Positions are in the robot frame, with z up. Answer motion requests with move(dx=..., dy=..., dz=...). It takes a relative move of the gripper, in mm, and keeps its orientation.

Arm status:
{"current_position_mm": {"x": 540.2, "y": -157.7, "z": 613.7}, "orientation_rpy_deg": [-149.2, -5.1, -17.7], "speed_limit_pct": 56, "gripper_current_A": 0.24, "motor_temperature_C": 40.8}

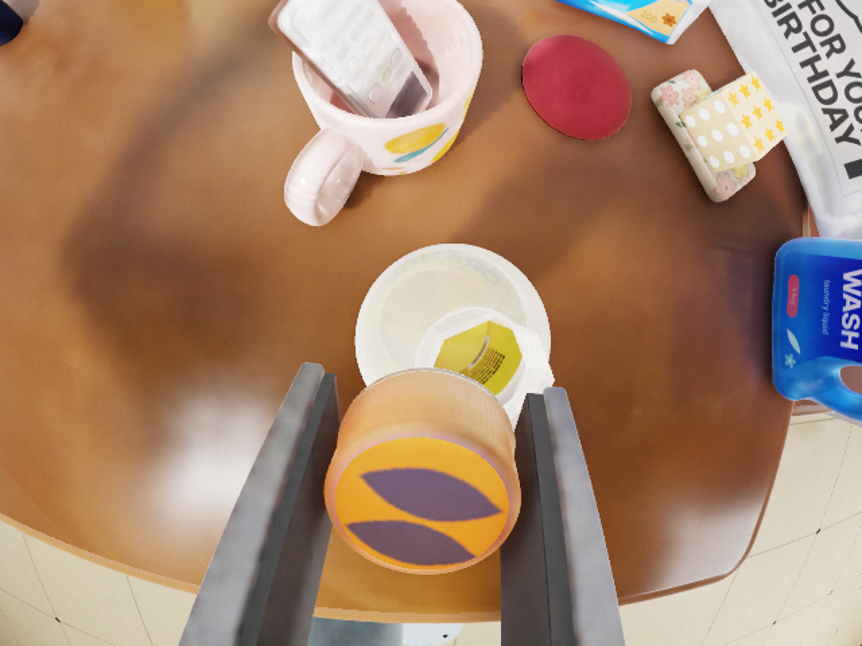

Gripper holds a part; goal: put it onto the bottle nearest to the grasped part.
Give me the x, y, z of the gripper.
{"x": 540.2, "y": -157.7, "z": 613.7}
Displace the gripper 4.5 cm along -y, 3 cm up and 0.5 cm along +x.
move(dx=5.0, dy=-45.0, dz=30.0)
